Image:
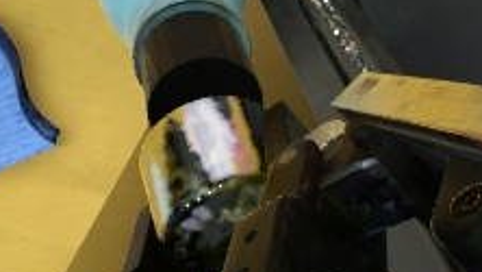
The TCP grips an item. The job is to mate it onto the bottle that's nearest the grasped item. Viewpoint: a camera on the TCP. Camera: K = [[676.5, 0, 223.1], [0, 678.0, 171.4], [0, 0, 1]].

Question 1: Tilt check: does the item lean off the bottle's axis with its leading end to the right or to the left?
left

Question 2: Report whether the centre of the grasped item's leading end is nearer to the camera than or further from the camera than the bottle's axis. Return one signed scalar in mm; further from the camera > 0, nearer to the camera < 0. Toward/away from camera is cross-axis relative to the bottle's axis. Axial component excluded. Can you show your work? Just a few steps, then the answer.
Leading end at [209, 151], bottle at [205, 109]
Gap along the axis ≈ 14.1 mm
Pushed straight on, it lands at [202, 121]
Its miss has a component of 11.1 px further from the camera
Scale that way ≈ 2.87 px/mm
Offset = 11.1 / 2.87 = 3.9 mm
Answer: +3.9

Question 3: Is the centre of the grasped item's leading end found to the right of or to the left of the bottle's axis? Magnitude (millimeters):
1.9 mm left

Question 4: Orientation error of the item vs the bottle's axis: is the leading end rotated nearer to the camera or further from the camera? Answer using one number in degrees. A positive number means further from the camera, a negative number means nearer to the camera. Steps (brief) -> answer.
If it were straight, the item would be seen about 38° from end-on
It's seen about 47° from end-on
Its rear end leans 47 - 38 = 9° further from the camera, so its leading end points nearer to the camera
Answer: -9
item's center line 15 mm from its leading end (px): [224, 191]
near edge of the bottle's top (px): [193, 58]
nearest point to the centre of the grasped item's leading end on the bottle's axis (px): [213, 138]
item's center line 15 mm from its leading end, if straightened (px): [218, 186]
